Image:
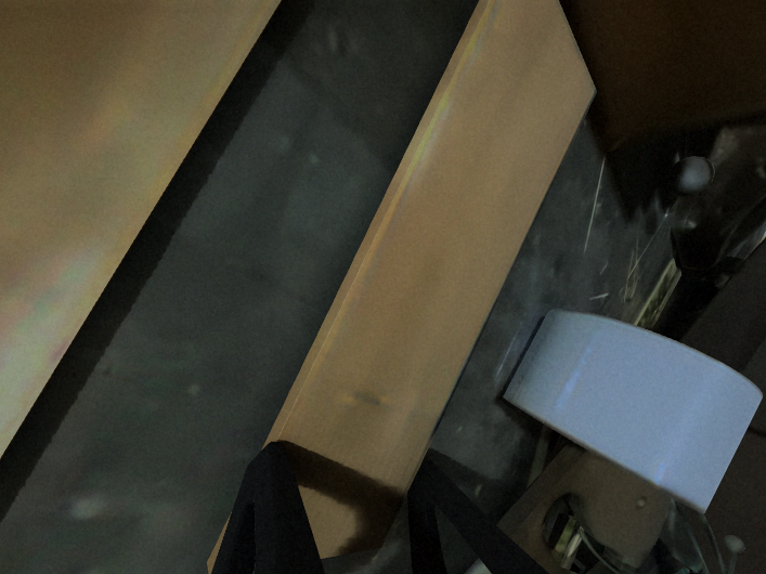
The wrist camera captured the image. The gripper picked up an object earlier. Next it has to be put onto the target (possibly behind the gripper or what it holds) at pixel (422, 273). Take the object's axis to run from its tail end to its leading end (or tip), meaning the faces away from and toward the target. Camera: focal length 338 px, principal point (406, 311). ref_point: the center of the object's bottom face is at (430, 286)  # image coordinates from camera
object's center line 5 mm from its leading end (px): (439, 289)
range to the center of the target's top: 13.6 cm
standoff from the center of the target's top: 6.9 mm
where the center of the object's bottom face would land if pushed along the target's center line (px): (419, 282)

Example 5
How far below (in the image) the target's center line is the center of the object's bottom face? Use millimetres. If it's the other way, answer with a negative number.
3.9

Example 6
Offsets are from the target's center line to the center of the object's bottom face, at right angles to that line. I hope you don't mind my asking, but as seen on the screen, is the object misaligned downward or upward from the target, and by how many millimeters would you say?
Downward, 3.9 mm

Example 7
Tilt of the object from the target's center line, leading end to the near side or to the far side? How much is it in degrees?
0°

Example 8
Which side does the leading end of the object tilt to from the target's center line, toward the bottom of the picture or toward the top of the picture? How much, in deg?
1° down
